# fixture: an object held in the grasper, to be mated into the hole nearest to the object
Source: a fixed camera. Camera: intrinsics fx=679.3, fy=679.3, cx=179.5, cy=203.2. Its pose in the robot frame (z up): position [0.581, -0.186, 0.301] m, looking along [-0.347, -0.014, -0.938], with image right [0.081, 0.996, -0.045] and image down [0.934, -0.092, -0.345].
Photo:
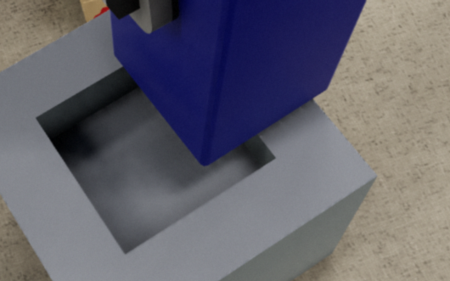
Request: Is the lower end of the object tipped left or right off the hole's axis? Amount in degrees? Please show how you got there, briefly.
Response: Lower end at (220, 71)
20 mm back along its center line: (227, 27)
If it were straight, that would be at (221, 30)
The difference has a component of 6.3 px right
At about 3.9 px/mm, that's 6.3 / 3.9 = 1.6 mm
Its back end leans asin(1.6 / 20) = 5° that way, so its lower end points left
Final answer: Left, 5°
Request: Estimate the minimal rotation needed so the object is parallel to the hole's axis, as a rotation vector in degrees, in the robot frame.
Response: [5, 1, 0]
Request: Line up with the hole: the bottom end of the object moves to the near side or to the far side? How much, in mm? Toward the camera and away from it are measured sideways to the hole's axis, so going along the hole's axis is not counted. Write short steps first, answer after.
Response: Lower end at (220, 71), hole at (153, 137)
Gap along the axis ≈ 3.9 mm
Pushed straight in, it lands at (220, 78)
Its miss has a component of 54.1 px to the far side
Scale that way ≈ 3.12 px/mm
Offset = 54.1 / 3.12 = 17.3 mm
Final answer: Near side, 17.3 mm
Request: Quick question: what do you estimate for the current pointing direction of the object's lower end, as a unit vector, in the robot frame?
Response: [0.03, -0.08, -1.00]
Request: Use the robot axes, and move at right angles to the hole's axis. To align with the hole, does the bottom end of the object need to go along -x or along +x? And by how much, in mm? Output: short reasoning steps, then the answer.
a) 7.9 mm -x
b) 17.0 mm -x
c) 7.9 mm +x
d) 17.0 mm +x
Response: Move right ≈ -20.3 mm, along [0.02, 1.00, 0.00]
Move to the far side ≈ -17.4 mm, along [-1.00, 0.02, 0.00]
x: -20.3 × 0.02 + -17.4 × -1.0 = 17.0 mm
Final answer: d
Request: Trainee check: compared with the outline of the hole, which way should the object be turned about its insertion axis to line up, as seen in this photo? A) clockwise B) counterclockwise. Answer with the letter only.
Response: A
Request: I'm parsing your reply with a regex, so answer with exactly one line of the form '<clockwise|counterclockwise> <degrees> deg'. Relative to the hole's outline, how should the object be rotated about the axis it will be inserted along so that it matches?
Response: clockwise 2 deg
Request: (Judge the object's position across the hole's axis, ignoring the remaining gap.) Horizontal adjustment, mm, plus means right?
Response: -20.3 mm
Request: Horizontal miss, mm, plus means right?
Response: 20.3 mm
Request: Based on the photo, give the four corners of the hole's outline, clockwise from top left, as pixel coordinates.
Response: (34, 117), (178, 33), (277, 158), (124, 255)
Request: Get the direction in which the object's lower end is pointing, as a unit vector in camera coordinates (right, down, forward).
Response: [-0.03, 0.37, 0.93]
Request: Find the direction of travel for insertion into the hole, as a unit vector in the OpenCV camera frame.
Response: [0.05, 0.34, 0.94]
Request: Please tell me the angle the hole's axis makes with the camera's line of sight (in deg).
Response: 26°
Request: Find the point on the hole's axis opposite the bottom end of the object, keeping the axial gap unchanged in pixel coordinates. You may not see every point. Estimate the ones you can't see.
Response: (152, 131)
